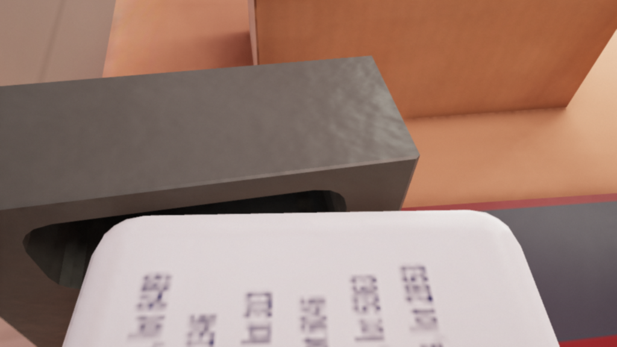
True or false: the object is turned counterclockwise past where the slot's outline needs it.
True
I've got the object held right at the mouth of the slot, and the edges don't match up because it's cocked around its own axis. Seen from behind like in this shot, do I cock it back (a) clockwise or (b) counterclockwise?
a
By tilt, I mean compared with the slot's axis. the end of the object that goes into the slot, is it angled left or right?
right
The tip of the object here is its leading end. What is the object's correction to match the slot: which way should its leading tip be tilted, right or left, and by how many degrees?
Left, 10 degrees
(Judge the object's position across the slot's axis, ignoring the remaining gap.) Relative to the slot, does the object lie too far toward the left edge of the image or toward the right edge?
It lies too far toward the right edge.
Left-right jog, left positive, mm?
21.6 mm
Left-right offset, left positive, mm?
-21.6 mm
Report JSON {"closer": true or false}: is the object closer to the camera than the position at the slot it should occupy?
{"closer": true}
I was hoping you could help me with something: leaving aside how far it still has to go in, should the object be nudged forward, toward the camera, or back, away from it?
back
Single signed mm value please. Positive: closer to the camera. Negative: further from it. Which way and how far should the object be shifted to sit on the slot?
-20.0
